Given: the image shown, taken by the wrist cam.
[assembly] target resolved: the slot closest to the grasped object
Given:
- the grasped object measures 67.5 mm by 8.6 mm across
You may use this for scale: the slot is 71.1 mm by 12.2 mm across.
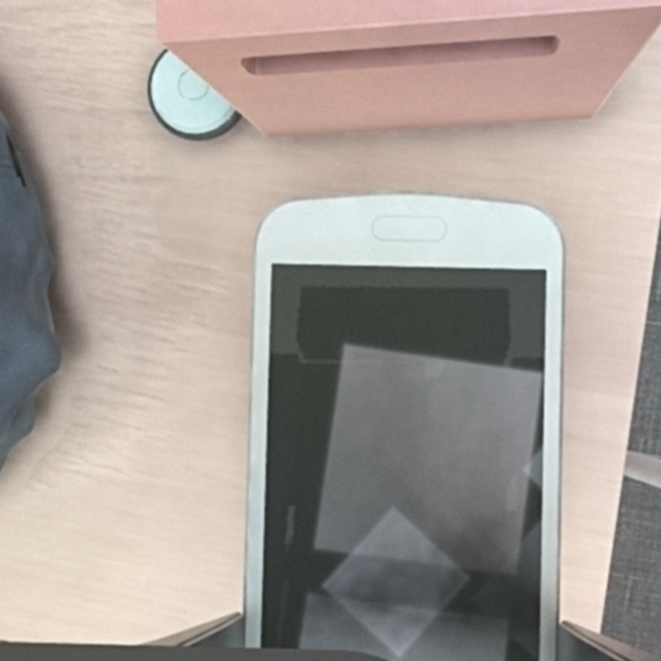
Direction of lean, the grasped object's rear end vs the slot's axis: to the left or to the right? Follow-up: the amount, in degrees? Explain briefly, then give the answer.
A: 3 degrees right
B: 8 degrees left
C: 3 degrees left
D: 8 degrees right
Leading end at (410, 191)
50 mm back along its center line: (404, 421)
If it were straight, that would be at (417, 420)
The difference has a component of 12.8 px to the left
At about 4.61 px/mm, that's 12.8 / 4.61 = 2.8 mm
Its rear end leans asin(2.8 / 50) = 3° that way, so its leading end points to the right
Answer: C
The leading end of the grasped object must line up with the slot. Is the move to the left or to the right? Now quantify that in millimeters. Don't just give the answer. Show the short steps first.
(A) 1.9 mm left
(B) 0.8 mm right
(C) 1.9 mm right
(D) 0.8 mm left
Leading end at (410, 191), slot at (397, 56)
Gap along the axis ≈ 31.1 mm
Pushed straight in, it lands at (405, 50)
Its miss has a component of 8.6 px to the right
Scale that way ≈ 4.51 px/mm
Offset = 8.6 / 4.51 = 1.9 mm
Answer: A
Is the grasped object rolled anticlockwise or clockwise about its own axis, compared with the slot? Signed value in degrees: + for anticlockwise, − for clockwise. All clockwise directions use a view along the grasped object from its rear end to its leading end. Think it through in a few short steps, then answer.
Across its leading end, its midline runs from (315, 189) to (506, 193)
Matched to the slot, that would run from (316, 191) to (507, 192)
So it's rolled about 4° clockwise
Answer: -4
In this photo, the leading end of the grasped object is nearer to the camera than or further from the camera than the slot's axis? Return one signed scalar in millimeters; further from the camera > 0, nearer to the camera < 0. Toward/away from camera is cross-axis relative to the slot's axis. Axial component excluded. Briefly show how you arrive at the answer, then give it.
Leading end at (410, 191), slot at (397, 56)
Gap along the axis ≈ 31.1 mm
Pushed straight in, it lands at (405, 50)
Its miss has a component of 6.1 px nearer to the camera
Scale that way ≈ 1.67 px/mm
Offset = 6.1 / 1.67 = 3.7 mm
Answer: -3.7
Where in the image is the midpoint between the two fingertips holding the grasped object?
(394, 633)
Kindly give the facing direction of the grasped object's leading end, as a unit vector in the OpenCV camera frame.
[0.02, -1.00, 0.03]
